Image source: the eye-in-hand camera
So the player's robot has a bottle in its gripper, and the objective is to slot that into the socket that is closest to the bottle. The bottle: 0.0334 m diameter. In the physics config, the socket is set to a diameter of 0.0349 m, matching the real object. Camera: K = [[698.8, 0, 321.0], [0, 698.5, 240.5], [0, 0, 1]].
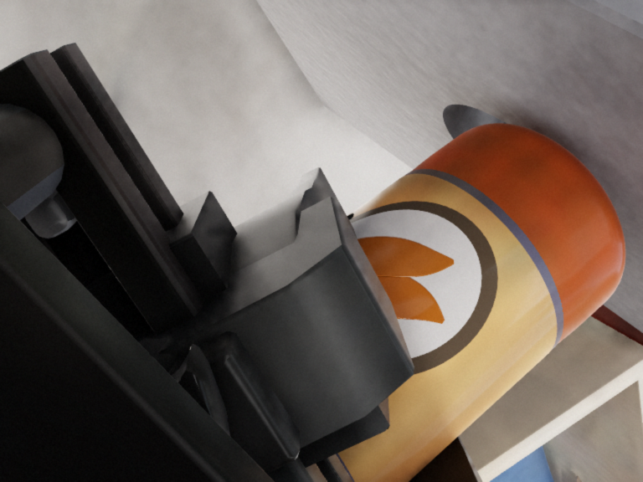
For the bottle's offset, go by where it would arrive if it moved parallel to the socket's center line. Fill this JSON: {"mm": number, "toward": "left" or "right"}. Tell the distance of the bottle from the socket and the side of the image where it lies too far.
{"mm": 6.7, "toward": "right"}
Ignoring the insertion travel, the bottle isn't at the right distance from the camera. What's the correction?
Move it farther from the camera.
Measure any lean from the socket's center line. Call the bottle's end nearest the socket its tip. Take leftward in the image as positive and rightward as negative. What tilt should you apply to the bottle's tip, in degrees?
9.5°
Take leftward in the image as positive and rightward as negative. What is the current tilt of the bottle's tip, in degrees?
-9.5°
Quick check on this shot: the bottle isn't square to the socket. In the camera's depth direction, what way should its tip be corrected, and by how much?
Toward the camera, 19.9°
